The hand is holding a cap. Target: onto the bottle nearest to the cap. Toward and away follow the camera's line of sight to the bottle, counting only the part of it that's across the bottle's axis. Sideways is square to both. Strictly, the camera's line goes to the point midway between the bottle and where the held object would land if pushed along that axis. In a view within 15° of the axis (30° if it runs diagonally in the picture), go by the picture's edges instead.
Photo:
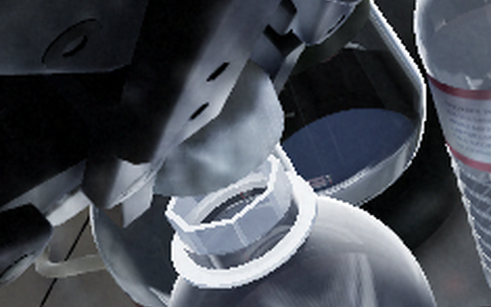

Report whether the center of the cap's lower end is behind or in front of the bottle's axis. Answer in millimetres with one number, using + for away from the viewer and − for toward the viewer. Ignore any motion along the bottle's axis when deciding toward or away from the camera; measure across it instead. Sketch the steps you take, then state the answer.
Bottom at (209, 139), bottle at (222, 185)
Gap along the axis ≈ 10.8 mm
Pushed straight on, it lands at (231, 179)
Its miss has a component of 1.3 px away from the viewer
Scale that way ≈ 2.79 px/mm
Offset = 1.3 / 2.79 = 0.5 mm
Answer: 0.5
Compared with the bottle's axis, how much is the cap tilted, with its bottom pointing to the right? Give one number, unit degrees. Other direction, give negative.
-2
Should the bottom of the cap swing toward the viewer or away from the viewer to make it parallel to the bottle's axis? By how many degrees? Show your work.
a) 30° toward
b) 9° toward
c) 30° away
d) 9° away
Bottom at (209, 139)
10 mm back along its center line: (191, 101)
If it were straight, that would be at (187, 98)
The difference has a component of 3.6 px toward the viewer
At about 2.44 px/mm, that's 3.6 / 2.44 = 1.5 mm
Its upper end leans asin(1.5 / 10) = 9° that way, so its bottom points away from the viewer
Answer: b
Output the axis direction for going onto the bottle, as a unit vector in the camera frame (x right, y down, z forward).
[0.28, 0.80, 0.53]
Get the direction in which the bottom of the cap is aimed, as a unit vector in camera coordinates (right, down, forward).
[0.18, 0.76, 0.63]
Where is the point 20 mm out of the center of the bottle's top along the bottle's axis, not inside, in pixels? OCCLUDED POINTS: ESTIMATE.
(179, 107)
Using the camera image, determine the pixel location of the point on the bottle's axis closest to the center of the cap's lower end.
(200, 145)
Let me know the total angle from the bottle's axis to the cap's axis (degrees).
9
